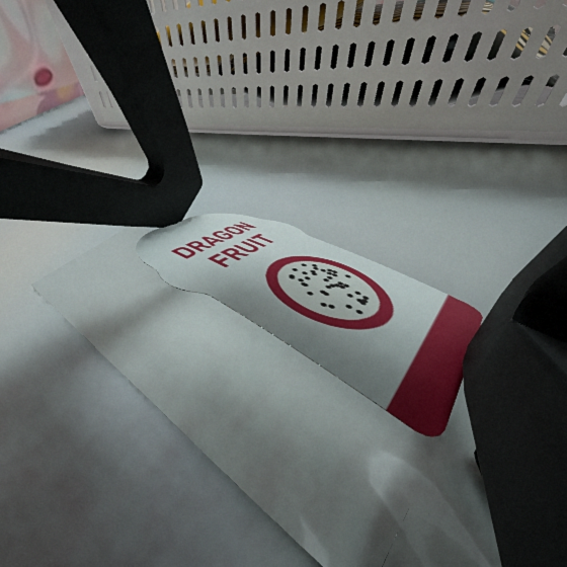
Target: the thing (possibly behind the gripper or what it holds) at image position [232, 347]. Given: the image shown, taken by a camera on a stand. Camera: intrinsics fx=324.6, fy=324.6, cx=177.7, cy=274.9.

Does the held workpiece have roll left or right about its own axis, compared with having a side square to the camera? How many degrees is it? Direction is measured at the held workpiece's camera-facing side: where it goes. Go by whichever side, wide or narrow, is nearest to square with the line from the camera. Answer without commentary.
23° left

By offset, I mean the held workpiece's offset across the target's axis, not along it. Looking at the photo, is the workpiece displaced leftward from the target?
No

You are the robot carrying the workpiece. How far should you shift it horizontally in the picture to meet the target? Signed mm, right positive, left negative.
-10.6 mm

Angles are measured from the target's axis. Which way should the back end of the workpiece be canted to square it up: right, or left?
It should be canted left.

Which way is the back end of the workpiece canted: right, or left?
It's canted right.

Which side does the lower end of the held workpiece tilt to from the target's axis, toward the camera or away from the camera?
Toward

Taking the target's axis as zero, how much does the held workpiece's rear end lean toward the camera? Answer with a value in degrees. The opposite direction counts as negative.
-9

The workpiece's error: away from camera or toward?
Away from the camera.

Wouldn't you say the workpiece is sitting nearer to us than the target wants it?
No

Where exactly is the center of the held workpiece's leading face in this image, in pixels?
[281, 275]

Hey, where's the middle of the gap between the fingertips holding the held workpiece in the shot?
[301, 249]

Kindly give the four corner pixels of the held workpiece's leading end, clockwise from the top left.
[115, 244], [220, 208], [484, 312], [438, 448]

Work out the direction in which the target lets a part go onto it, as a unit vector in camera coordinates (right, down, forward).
[0.13, 0.76, 0.64]

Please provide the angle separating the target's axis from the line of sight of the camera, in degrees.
37

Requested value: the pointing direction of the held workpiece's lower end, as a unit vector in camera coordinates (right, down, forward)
[-0.06, 0.83, 0.55]

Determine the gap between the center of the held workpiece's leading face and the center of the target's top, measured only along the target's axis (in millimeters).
20.2

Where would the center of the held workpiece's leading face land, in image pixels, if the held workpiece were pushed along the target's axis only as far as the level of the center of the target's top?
[275, 336]
